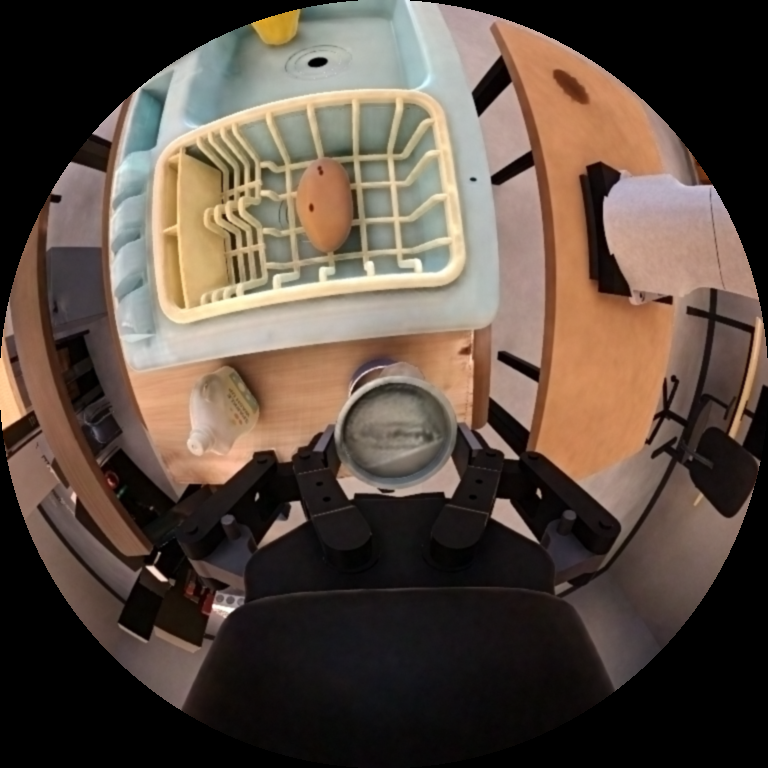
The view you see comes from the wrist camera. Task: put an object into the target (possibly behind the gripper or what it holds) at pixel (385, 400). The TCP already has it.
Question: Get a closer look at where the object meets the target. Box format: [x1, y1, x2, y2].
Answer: [270, 310, 530, 570]
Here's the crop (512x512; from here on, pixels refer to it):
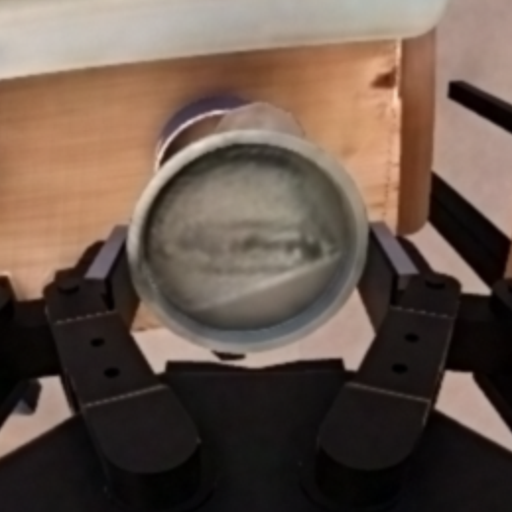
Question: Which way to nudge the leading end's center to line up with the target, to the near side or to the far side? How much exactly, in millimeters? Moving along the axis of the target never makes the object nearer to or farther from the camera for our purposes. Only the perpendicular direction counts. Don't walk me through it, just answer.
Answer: far side, 17 mm
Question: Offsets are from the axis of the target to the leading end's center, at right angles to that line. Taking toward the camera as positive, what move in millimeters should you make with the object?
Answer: -17 mm
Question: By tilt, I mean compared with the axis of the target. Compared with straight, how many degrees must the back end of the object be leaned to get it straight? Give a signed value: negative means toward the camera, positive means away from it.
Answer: +8.0°
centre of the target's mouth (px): [226, 179]
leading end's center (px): [247, 240]
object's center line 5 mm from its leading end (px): [249, 247]
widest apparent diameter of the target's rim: 138 px
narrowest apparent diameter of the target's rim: 124 px
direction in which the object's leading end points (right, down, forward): [-0.08, -0.22, 0.97]
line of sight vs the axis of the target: 24.9 degrees
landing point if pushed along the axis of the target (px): [218, 142]
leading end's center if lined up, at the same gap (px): [258, 287]
